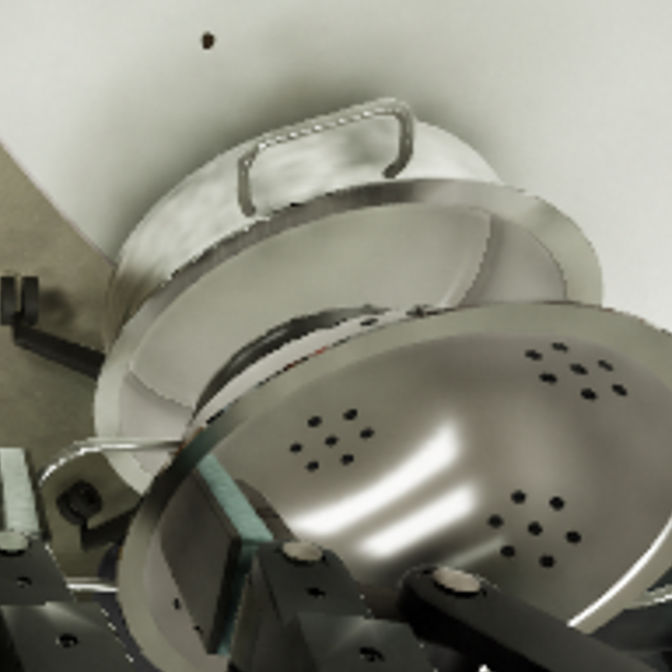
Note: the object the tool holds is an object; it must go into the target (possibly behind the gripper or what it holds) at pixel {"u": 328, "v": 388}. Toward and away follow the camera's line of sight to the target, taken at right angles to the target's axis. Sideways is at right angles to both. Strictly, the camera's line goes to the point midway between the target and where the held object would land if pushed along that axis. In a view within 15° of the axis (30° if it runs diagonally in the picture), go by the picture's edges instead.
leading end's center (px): (319, 421)
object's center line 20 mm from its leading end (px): (355, 480)
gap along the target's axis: 8 mm
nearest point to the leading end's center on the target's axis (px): (338, 413)
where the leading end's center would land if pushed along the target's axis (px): (309, 396)
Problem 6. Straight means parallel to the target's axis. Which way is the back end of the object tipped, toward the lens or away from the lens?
Toward the lens
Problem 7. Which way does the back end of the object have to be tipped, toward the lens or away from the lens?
Away from the lens
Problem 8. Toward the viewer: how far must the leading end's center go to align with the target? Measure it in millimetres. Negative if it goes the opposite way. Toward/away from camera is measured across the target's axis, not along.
1
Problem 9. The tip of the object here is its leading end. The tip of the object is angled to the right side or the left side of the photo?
It is angled to the left side.
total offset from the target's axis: 4 mm
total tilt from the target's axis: 10.8°
